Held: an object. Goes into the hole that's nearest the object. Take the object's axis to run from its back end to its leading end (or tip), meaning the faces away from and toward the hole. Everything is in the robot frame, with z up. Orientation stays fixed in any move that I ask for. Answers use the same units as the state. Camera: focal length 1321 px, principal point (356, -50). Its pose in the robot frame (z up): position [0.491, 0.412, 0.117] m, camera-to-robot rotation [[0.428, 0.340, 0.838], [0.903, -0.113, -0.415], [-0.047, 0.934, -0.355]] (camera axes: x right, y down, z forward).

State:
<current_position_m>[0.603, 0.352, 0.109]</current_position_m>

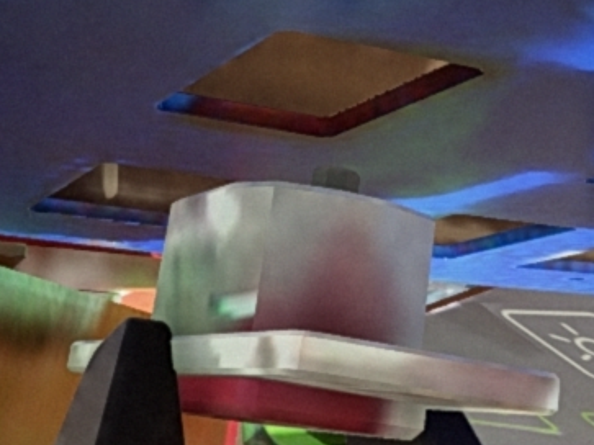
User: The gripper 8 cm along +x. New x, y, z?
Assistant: [0.683, 0.352, 0.109]

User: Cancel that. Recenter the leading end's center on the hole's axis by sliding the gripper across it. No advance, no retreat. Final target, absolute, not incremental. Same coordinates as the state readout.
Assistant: [0.601, 0.353, 0.109]
